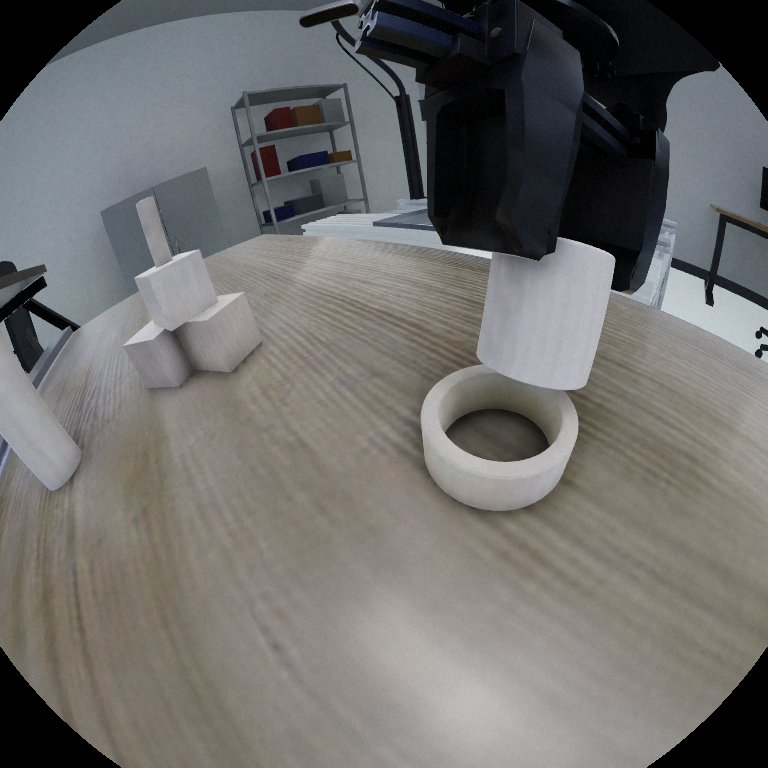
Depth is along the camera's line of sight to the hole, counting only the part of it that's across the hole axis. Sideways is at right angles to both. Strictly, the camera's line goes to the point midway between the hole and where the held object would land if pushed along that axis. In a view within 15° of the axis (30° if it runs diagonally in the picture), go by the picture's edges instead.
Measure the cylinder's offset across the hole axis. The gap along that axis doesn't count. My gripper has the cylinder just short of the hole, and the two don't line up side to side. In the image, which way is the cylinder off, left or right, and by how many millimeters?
Right, 6.2 mm

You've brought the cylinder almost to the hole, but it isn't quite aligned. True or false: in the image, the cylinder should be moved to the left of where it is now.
True

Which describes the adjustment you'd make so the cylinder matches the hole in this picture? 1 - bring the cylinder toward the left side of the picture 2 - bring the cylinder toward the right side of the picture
1

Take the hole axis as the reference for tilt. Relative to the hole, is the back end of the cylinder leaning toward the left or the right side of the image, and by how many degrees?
Toward the right side, 6 degrees

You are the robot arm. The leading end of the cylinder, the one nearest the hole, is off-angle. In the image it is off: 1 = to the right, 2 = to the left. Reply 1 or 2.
2

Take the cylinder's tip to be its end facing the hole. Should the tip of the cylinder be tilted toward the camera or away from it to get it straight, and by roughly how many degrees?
Away from the camera, 18°

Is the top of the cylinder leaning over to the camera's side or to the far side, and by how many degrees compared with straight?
To the far side, 18 degrees.

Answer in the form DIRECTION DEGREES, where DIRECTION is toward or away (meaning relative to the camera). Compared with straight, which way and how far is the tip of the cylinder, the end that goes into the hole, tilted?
toward 18

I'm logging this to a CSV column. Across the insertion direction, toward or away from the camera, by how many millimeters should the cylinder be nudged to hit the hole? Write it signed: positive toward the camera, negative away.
7.3
